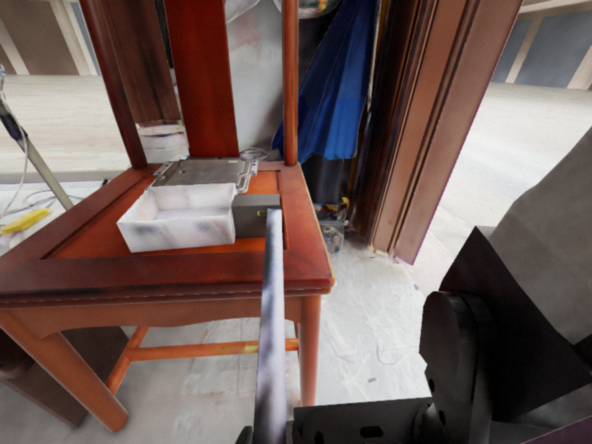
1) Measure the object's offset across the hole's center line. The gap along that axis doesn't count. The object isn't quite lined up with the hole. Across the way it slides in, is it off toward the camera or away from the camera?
toward

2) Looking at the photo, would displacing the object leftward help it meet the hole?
Yes

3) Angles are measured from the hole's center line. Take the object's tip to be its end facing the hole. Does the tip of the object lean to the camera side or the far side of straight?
It leans to the camera side, by 2°.

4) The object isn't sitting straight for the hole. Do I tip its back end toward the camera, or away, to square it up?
Toward

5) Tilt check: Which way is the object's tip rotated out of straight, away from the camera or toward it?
The tip is rotated 2° toward the camera.
